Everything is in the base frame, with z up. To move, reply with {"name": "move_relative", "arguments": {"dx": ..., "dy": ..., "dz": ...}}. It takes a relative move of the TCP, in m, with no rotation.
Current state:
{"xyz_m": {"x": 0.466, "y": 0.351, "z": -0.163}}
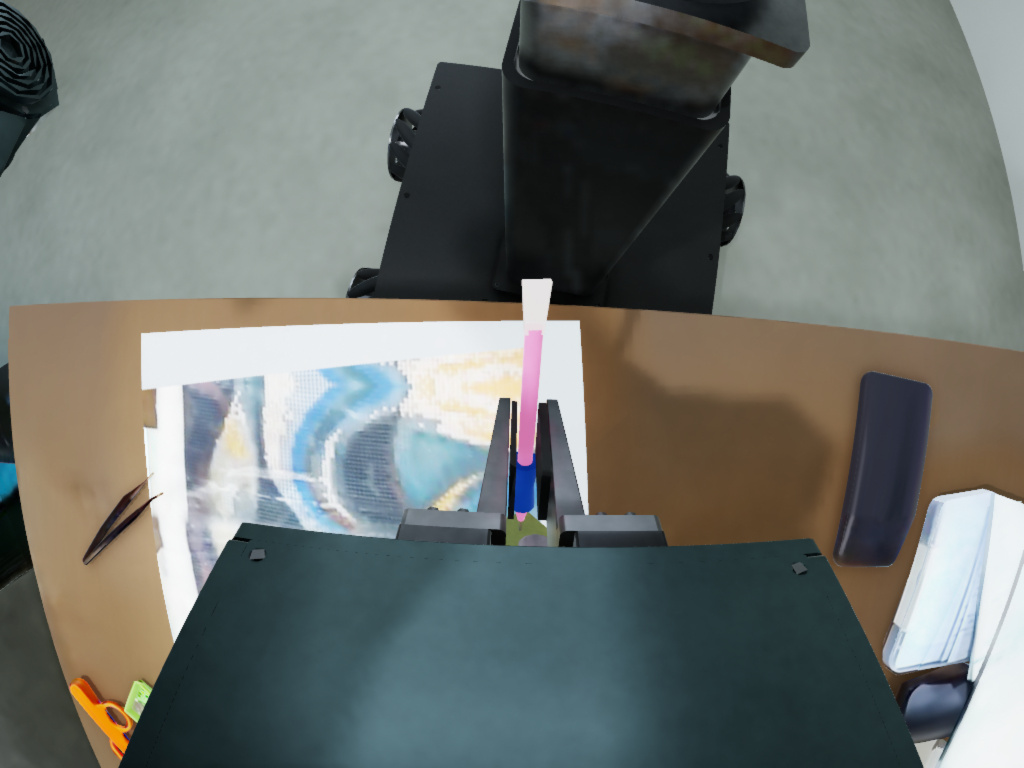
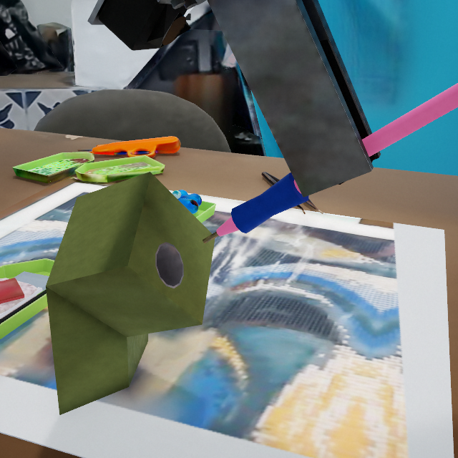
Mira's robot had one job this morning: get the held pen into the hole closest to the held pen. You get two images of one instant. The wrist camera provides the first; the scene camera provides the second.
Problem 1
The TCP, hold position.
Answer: {"name": "move_relative", "arguments": {"dx": 0.000, "dy": 0.000, "dz": 0.000}}
